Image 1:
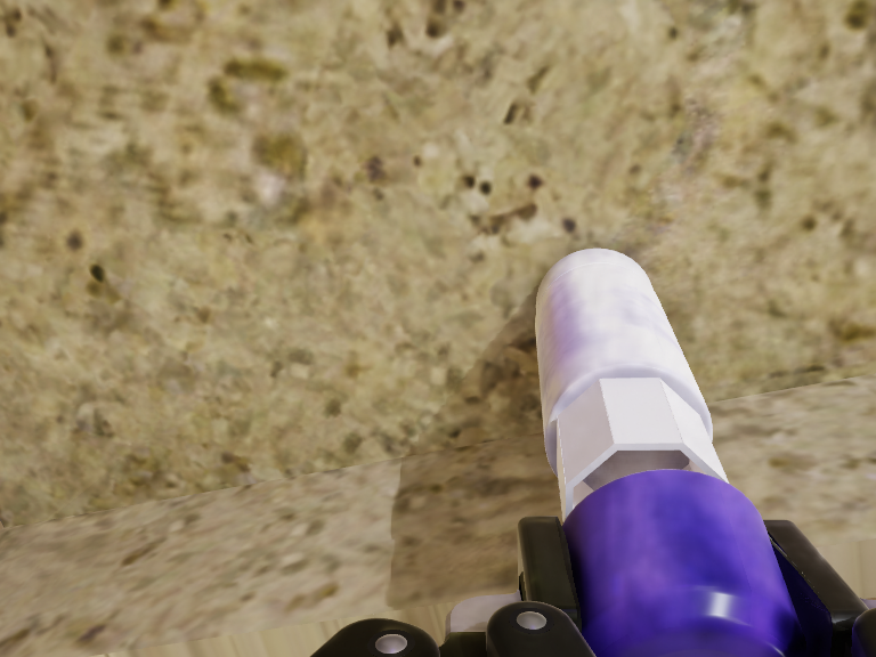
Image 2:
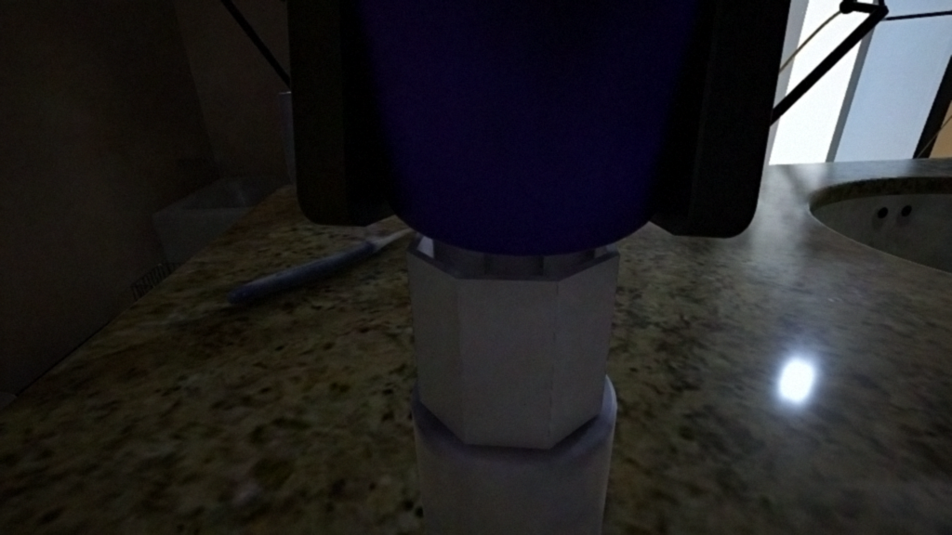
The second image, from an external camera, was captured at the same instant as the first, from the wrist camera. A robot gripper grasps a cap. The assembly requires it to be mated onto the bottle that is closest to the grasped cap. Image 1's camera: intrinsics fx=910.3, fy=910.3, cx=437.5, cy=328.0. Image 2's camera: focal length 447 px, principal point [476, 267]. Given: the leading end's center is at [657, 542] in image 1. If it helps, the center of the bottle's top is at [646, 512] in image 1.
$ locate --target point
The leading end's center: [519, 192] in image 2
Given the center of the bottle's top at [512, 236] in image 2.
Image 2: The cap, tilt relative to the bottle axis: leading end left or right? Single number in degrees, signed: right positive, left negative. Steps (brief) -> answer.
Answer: Leading end at [519, 192]
20 mm back along its center line: [526, 31]
If it were straight, that would be at [522, 29]
The difference has a component of 4.3 px right
At about 8.62 px/mm, that's 4.3 / 8.62 = 0.5 mm
Its back end leans asin(0.5 / 20) = 1° that way, so its leading end points left
Final answer: -1
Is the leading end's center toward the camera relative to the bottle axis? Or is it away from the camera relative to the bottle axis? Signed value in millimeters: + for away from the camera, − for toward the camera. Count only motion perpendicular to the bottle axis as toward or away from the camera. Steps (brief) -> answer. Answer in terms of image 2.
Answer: Image 2: leading end at [519, 192], bottle at [512, 236]
Image 1: leading end at [657, 542], bottle at [646, 512]
Let g be the gap along the axis, d the offset away from image 2's camera, and s the offset to the right in image 2
s ≈ 0.9 mm
In image 2 it looks 6.1 mm out along the axis: 0.94 g + 0.35 d = 6.1
In image 1 it looks 5.5 mm out along the axis: 0.56 g - 0.8 d + 0.19 s = 5.5
Solving: g = 7.1 mm, d = -1.7 mm
Final answer: -1.7
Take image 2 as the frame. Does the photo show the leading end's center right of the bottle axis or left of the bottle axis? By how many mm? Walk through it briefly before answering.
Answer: Leading end at [519, 192], bottle at [512, 236]
Gap along the axis ≈ 7.1 mm
Pushed straight on, it lands at [518, 240]
Its miss has a component of 6.0 px right
Scale that way ≈ 6.82 px/mm
Offset = 6.0 / 6.82 = 0.9 mm
Final answer: 0.9 mm right
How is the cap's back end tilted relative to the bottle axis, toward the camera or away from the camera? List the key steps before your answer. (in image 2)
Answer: If it were straight, the cap would be seen about 75° from end-on
It's seen about 65° from end-on
Its back end leans 75 - 65 = 10° toward the camera, so its leading end points away from the camera
Final answer: toward
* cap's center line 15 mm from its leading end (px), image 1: [673, 610]
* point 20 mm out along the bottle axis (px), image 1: [664, 581]
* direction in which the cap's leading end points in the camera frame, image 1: [0.03, -0.53, 0.85]
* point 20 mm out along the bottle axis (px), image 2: [514, 92]
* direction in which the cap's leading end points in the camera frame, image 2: [0.01, 0.82, 0.57]
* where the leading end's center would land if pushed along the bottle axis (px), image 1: [651, 520]
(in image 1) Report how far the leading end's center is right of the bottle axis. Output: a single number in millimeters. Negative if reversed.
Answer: 0.5
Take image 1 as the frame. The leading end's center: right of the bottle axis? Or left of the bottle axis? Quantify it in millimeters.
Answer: 0.5 mm right
